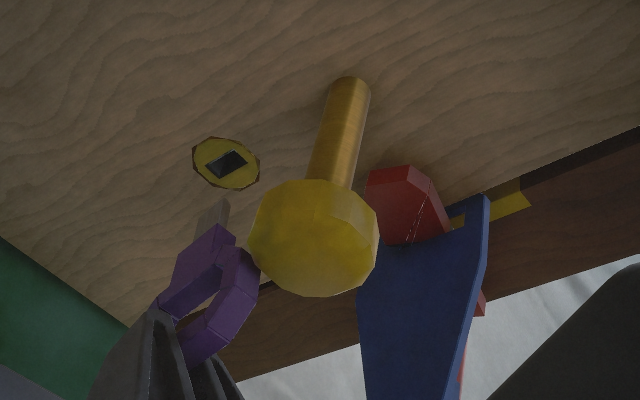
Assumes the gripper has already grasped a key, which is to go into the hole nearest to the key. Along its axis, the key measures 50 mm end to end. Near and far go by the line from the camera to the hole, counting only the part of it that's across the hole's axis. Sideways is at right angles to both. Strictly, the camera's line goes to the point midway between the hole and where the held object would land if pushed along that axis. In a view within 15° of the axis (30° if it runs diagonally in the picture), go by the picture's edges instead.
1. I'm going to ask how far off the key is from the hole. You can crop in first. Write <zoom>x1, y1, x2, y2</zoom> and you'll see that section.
<zoom>80, 70, 330, 320</zoom>
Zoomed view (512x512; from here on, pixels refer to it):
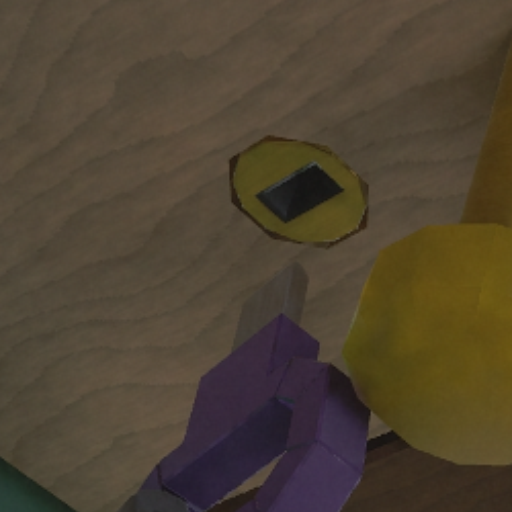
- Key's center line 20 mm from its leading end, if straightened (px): (226, 406)
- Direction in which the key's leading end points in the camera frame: [0.02, -0.59, 0.81]

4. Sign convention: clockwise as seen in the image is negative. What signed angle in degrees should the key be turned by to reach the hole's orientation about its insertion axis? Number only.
-6

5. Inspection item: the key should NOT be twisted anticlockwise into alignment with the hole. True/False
True

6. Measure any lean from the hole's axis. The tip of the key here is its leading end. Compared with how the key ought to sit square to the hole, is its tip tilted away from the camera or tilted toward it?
Away from the camera

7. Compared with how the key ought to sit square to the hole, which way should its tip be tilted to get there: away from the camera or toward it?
Toward it
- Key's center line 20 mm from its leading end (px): (253, 387)

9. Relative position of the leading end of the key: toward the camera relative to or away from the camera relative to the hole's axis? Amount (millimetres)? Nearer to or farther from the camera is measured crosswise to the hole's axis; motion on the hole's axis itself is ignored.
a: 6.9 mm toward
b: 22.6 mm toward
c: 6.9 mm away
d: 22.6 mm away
a

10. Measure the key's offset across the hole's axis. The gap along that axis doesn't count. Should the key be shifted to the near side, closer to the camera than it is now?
No
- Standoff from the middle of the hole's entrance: 21.2 mm

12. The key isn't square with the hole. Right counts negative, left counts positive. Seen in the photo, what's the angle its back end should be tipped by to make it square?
6°

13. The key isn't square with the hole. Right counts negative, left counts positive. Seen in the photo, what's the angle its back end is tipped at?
-6°
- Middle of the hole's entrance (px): (298, 192)
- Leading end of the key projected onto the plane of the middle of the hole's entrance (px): (325, 164)
